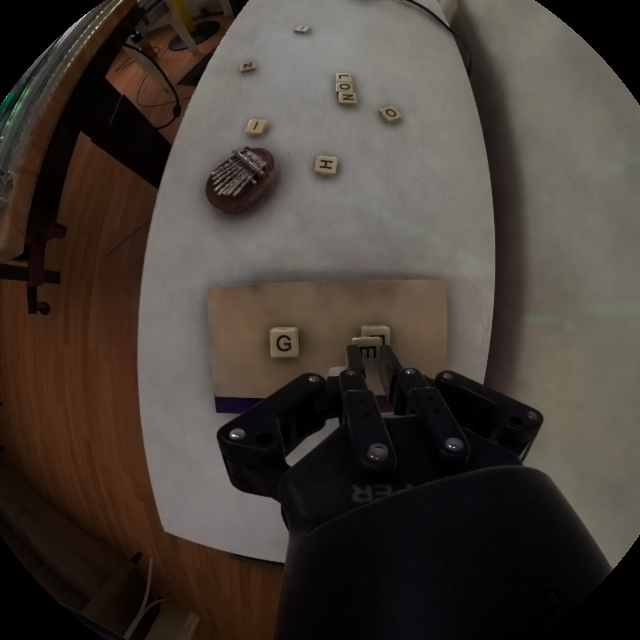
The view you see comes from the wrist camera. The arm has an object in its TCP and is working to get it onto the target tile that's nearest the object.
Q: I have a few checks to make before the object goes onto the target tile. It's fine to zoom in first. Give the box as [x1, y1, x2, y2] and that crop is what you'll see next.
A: [310, 300, 410, 400]
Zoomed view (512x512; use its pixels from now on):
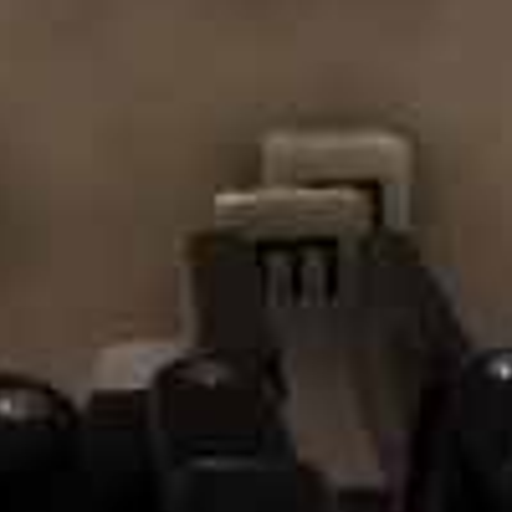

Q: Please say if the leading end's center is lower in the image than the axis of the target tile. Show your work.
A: Leading end at (287, 263), target tile at (343, 208)
Gap along the axis ≈ 13.5 mm
Pushed straight on, it lands at (272, 249)
Its miss has a component of 40.2 px toward the bottom of the picture
Scale that way ≈ 7.07 px/mm
Offset = 40.2 / 7.07 = 5.7 mm
Answer: Yes

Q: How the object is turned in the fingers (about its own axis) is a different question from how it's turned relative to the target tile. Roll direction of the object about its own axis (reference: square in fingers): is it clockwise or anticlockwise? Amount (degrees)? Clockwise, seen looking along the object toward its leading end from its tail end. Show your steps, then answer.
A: Across its leading end, its midline runs from (213, 267) to (359, 259)
Square in the fingers, that would run from (213, 263) to (359, 262)
So it's rolled about 3° anticlockwise
Answer: Anticlockwise, 3 degrees

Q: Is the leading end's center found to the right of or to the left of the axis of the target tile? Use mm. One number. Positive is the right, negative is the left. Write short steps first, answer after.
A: Leading end at (287, 263), target tile at (343, 208)
Gap along the axis ≈ 13.5 mm
Pushed straight on, it lands at (272, 249)
Its miss has a component of 70.5 px to the left
Scale that way ≈ 6.99 px/mm
Offset = 70.5 / 6.99 = 10.1 mm
Answer: -10.1

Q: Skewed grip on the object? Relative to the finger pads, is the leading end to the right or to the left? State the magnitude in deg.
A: Hard to tell from this view: somewhere between 23 degrees left and 8 degrees right. A closer look or another angle would help.

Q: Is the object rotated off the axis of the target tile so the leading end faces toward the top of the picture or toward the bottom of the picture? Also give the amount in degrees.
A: Can't tell exactly from this view: probably between 12 degrees up and 22 degrees down. I'd look again from closer, or from another side.
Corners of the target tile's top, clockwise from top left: (274, 142), (409, 137), (410, 273), (277, 279)
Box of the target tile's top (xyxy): [274, 137, 410, 279]
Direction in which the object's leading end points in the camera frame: [0.03, -0.04, 1.00]
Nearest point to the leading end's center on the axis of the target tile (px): (363, 219)
